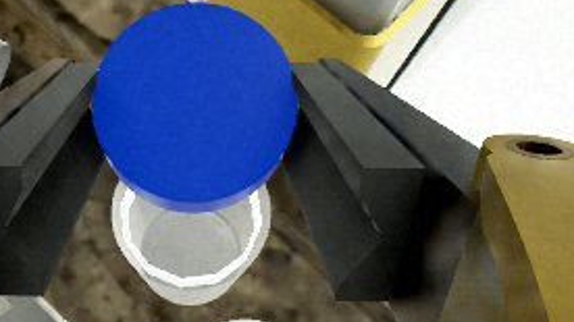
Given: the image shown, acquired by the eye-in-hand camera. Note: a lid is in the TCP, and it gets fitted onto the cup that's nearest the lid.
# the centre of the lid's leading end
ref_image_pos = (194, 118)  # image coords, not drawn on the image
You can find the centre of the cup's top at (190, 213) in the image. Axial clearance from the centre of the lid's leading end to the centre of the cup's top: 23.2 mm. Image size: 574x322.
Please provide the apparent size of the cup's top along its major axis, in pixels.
142 px
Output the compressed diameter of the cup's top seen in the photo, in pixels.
134 px
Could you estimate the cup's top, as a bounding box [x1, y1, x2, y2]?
[121, 147, 261, 282]
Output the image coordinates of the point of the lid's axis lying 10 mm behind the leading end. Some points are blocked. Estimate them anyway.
(194, 100)
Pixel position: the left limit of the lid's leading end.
(98, 117)
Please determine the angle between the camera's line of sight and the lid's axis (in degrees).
23°
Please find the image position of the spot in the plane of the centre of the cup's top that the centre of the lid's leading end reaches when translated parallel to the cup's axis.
(193, 158)
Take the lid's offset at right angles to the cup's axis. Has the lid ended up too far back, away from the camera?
Yes
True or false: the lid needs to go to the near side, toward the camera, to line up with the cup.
True
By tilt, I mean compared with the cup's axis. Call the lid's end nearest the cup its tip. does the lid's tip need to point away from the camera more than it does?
no
